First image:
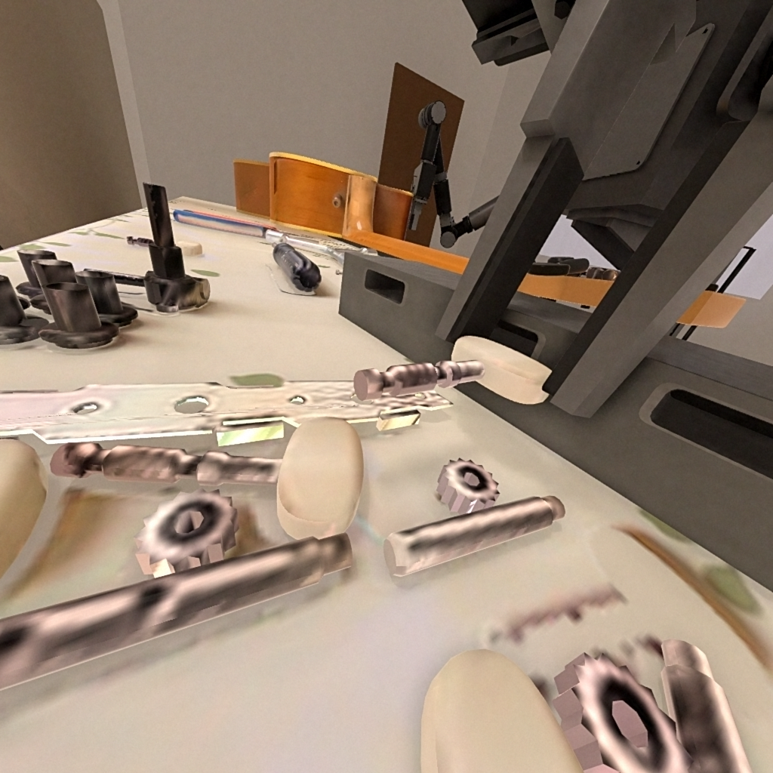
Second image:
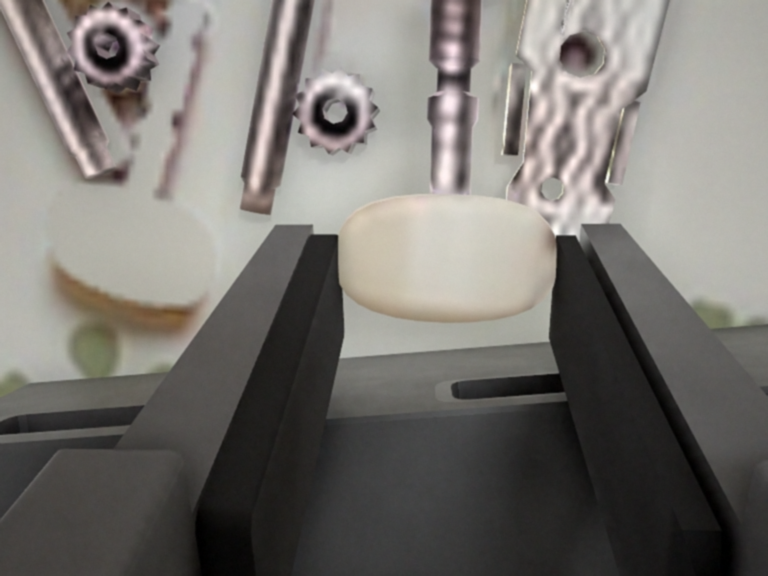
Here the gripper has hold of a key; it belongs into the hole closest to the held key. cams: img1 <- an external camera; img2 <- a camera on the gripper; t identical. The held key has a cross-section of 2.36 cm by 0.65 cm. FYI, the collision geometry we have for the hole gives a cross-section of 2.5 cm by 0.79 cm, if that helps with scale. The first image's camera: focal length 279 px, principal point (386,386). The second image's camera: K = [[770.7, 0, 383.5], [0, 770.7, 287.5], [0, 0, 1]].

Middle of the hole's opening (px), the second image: (570,381)
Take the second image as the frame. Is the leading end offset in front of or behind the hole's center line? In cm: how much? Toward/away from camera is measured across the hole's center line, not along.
0.2 cm behind
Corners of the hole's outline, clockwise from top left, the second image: (450,381), (678,363), (705,381), (452,400)
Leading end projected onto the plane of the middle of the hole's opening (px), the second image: (449,384)
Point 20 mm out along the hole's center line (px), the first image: (445,336)
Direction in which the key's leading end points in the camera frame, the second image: [-0.02, 0.99, 0.12]
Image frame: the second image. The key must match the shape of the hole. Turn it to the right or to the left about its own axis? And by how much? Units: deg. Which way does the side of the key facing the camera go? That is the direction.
1° left
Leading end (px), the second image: (443,320)
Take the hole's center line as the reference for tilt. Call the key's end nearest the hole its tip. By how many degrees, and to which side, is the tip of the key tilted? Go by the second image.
6° to the left
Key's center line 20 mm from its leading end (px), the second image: (449,132)
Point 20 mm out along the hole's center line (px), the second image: (558,190)
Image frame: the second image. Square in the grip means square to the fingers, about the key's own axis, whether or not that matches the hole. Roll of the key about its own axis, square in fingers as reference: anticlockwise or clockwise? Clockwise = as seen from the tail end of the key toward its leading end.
Anticlockwise
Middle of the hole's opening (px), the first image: (491,332)
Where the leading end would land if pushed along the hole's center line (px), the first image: (529,360)
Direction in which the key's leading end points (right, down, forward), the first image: [0.84, -0.13, 0.53]
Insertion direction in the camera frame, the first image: [0.77, -0.17, 0.61]
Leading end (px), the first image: (515,363)
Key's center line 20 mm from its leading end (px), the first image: (457,372)
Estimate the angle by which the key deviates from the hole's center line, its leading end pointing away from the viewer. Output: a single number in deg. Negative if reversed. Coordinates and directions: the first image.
-5
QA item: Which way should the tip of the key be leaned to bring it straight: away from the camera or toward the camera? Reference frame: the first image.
The tip should be leaned 5° away from the camera.
